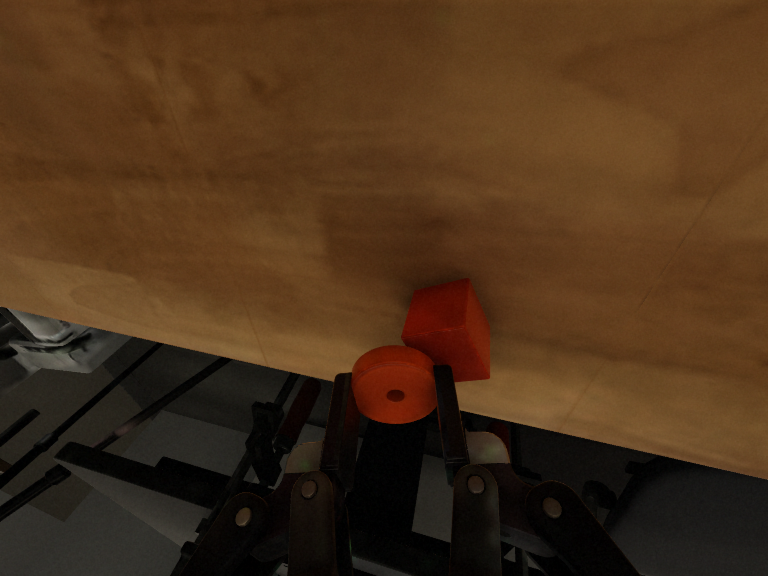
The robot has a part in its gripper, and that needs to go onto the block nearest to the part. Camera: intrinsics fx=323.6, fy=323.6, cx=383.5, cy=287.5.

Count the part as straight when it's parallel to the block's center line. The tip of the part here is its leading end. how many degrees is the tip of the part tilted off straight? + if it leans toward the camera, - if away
-8.5°
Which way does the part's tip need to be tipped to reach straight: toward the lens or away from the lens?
Toward the lens, by 8.5°.
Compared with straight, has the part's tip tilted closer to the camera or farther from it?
Farther from the camera.
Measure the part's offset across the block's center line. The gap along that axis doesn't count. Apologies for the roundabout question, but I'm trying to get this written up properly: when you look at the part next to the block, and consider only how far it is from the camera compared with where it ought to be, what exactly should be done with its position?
Move it closer to the camera
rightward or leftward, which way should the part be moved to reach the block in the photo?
rightward
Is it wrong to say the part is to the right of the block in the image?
Yes
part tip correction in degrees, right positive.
12.3
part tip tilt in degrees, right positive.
-12.3
